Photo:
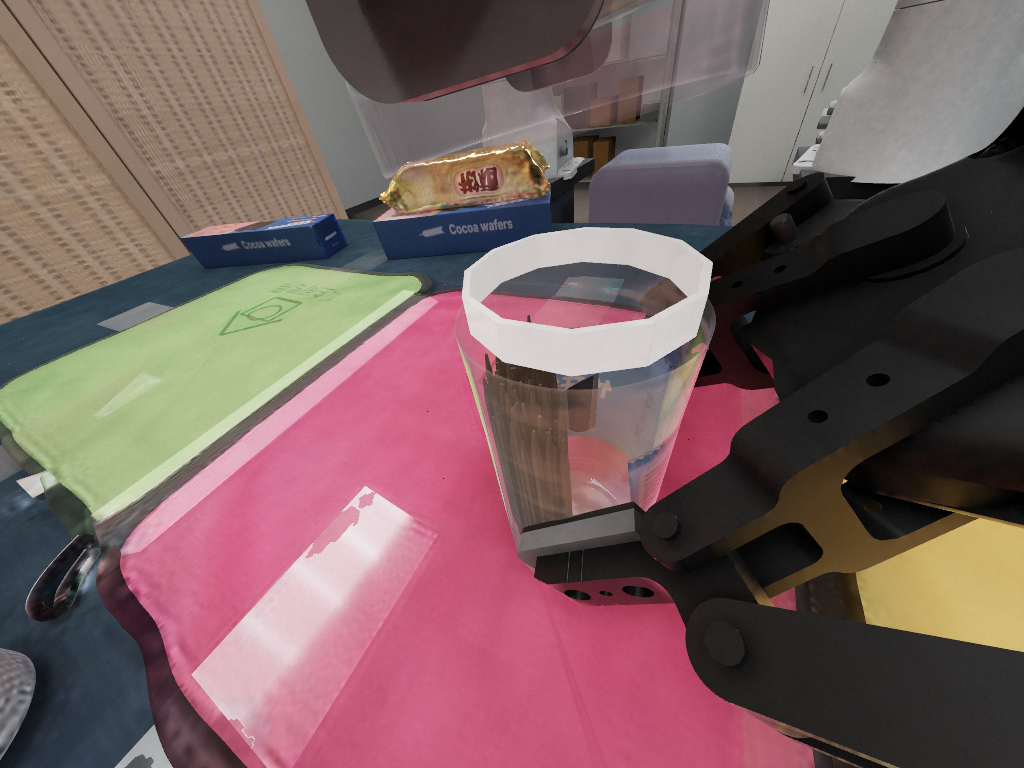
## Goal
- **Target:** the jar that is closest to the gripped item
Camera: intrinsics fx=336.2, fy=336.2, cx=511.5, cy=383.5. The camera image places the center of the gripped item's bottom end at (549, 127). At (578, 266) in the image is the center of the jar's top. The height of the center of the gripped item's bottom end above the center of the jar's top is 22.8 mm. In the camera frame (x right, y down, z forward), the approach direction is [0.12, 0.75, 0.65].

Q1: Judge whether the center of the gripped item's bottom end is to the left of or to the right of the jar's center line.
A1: left
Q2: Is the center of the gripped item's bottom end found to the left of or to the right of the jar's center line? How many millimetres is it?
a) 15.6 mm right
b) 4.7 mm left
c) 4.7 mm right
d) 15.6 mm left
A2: b
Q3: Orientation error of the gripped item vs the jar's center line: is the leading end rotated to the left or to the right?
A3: right
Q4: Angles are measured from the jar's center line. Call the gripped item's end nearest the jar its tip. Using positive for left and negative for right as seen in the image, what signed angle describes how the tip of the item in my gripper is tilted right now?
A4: -7°
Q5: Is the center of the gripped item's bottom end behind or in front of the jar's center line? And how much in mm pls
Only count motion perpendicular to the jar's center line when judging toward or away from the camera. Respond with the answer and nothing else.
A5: 0.4 mm behind
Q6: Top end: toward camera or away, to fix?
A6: toward
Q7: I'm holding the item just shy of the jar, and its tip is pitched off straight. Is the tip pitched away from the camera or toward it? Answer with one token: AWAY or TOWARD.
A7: TOWARD
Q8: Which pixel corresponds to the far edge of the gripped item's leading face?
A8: (554, 119)
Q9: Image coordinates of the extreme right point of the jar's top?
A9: (708, 256)
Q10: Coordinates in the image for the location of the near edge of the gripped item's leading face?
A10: (539, 145)
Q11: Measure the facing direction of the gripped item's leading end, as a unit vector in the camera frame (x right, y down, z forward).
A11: [0.24, 0.76, 0.61]
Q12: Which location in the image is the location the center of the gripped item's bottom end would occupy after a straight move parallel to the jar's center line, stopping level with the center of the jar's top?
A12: (555, 267)
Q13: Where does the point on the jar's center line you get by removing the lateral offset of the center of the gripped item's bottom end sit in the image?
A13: (579, 123)
